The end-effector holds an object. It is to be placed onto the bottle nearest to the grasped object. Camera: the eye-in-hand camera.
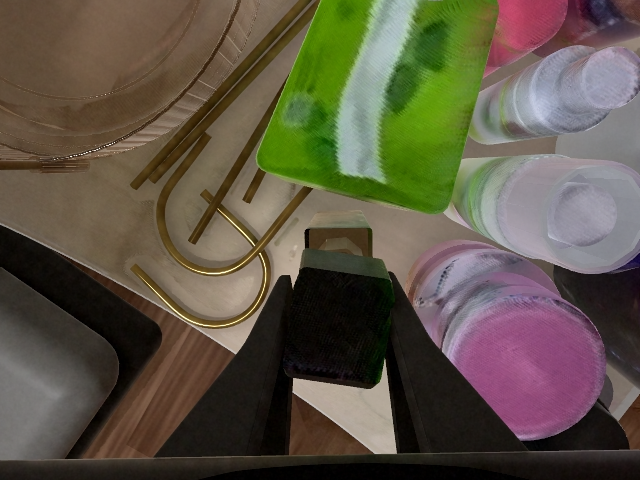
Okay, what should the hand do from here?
It's lined up and straight, so push it straight on.
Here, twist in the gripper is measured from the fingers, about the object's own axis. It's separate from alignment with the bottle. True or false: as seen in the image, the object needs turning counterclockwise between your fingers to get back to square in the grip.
True
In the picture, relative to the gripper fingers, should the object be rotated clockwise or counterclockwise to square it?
It should be rotated counterclockwise.
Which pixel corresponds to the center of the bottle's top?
(338, 275)
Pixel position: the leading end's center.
(336, 298)
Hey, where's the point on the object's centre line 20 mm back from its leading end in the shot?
(337, 317)
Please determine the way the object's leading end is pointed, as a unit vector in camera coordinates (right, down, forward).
[0.03, -0.15, 0.99]
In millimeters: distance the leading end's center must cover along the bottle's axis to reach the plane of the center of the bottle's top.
Hard to tell from nearly end-on: probably 25 to 46 mm. A side view would settle it.
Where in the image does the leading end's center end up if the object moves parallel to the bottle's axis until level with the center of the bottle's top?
(337, 275)
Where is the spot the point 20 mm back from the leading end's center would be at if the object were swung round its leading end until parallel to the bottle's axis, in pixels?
(336, 317)
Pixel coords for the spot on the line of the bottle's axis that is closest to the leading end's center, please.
(337, 299)
